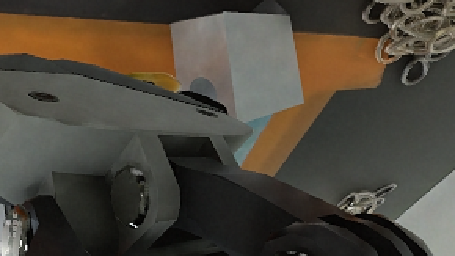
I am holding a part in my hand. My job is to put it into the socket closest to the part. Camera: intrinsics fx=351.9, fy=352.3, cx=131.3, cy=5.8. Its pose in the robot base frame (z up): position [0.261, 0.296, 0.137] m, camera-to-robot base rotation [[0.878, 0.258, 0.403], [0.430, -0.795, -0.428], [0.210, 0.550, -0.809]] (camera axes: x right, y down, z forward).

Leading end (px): (181, 85)
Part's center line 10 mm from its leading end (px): (164, 85)
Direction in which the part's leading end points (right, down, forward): [0.74, 0.15, 0.65]
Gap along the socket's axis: 8.2 mm
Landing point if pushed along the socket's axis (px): (194, 83)
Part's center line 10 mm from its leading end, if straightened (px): (164, 88)
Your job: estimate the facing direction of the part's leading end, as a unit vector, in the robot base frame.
[0.95, -0.08, -0.29]
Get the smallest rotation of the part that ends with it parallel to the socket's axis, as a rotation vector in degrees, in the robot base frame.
[2, 4, 4]
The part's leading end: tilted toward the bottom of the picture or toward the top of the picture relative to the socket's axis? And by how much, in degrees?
Down, 6°
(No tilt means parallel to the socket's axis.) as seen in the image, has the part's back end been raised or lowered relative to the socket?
it's been raised.
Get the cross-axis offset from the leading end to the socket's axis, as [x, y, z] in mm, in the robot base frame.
[2.0, -0.6, 5.1]
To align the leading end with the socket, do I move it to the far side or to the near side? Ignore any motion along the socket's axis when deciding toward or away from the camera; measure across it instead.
Near side
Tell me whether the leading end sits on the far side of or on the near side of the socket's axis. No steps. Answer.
Far side
